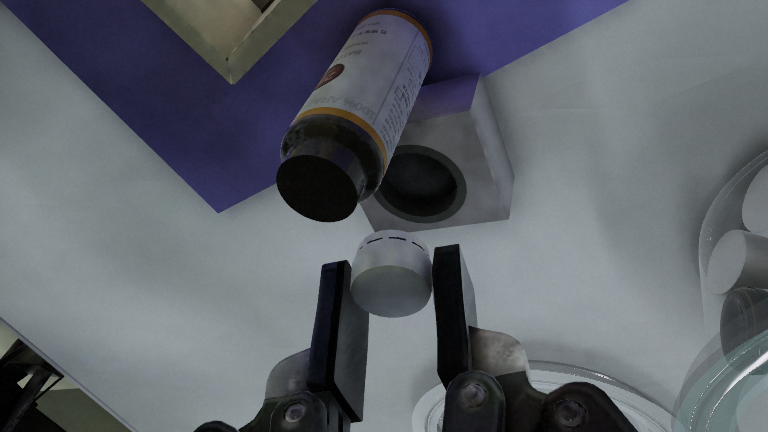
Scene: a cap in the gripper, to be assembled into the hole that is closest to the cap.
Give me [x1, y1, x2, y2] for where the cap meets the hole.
[320, 90, 580, 350]
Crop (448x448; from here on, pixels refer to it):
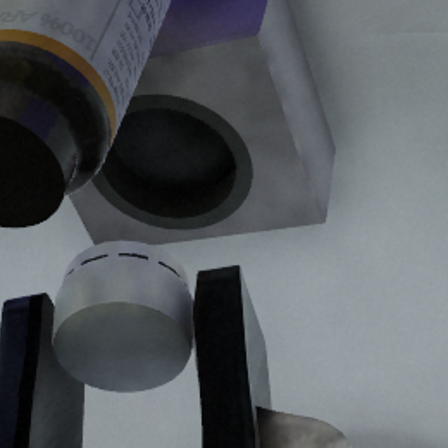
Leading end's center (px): [126, 286]
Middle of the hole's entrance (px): [166, 165]
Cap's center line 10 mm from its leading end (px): [122, 333]
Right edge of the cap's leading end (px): [187, 298]
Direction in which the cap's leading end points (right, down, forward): [0.06, -0.66, 0.74]
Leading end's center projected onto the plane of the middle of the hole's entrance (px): [162, 175]

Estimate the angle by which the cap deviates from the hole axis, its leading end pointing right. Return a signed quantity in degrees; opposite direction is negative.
-10.3

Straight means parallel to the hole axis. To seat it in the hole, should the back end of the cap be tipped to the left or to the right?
left

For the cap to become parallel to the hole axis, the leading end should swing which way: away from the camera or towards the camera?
Towards

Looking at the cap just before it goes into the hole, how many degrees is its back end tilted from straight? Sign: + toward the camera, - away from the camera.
+3.1°

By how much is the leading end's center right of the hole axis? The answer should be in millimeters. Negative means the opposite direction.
0

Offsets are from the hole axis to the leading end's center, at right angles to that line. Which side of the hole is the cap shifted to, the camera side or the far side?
The far side, 3 mm.

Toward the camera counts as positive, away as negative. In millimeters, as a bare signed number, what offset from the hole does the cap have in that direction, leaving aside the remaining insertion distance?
-3
